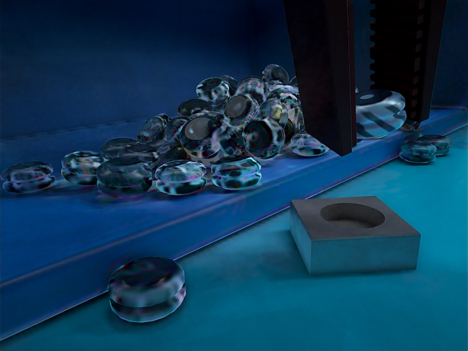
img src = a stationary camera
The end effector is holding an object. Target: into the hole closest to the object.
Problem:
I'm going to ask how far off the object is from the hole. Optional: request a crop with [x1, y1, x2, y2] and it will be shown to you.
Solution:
[270, 80, 460, 270]
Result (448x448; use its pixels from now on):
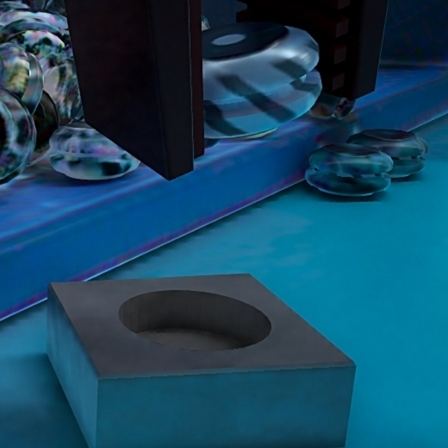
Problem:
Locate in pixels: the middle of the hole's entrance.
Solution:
[192, 317]
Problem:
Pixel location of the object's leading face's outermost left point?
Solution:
[168, 127]
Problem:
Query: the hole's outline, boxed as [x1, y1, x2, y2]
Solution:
[118, 290, 271, 350]
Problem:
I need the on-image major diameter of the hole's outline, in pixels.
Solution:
154 px
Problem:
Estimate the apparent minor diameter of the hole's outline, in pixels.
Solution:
58 px
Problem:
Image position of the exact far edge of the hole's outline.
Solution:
[196, 290]
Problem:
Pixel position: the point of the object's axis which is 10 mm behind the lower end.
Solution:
[230, 52]
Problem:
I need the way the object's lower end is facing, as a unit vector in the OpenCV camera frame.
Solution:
[0.27, 0.87, 0.40]
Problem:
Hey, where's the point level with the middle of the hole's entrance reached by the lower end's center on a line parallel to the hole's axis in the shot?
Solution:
[220, 321]
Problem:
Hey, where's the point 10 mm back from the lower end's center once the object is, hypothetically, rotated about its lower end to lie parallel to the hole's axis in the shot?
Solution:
[244, 48]
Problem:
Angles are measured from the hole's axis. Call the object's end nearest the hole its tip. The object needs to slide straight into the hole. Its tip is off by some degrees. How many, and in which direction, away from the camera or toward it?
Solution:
11 degrees, away from the camera.
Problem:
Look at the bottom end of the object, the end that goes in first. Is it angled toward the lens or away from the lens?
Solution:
away
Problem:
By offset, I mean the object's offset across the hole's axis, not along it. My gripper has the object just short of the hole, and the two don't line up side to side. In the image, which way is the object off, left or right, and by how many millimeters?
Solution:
Right, 4.2 mm
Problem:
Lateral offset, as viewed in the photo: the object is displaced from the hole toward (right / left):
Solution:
Right
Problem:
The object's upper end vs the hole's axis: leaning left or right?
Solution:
Left
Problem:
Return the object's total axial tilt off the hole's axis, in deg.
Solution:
15 deg
